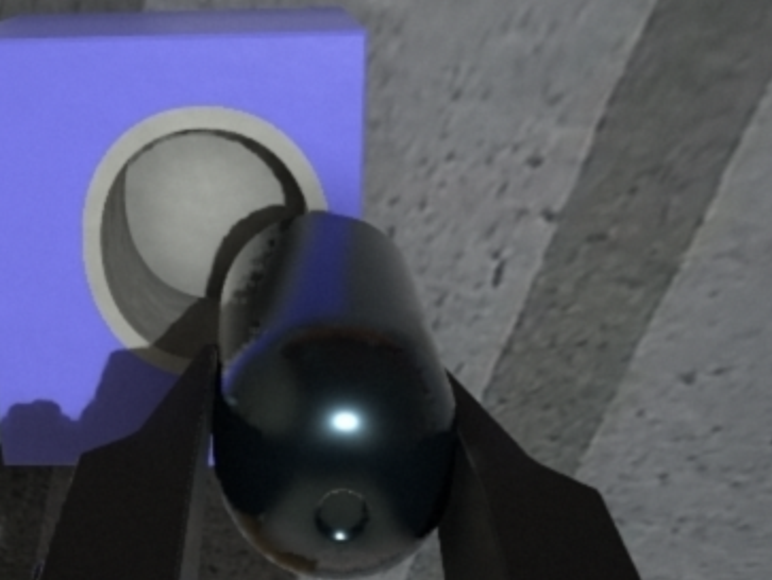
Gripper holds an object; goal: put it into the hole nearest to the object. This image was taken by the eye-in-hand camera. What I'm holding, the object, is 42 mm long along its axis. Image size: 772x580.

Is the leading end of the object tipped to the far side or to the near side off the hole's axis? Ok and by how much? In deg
4.5° to the near side
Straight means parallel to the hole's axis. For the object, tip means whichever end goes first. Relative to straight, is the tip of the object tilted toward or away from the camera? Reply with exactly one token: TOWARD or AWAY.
TOWARD
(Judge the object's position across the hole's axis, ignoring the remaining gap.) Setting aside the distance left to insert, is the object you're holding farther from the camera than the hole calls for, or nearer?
Farther
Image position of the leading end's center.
[318, 319]
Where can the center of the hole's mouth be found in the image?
[206, 250]
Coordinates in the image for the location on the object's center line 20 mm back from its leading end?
[327, 396]
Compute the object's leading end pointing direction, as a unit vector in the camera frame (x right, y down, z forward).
[0.05, -0.41, 0.91]
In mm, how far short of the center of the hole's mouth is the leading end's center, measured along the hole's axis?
6 mm
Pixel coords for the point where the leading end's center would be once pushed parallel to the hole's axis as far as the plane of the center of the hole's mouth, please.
[315, 303]
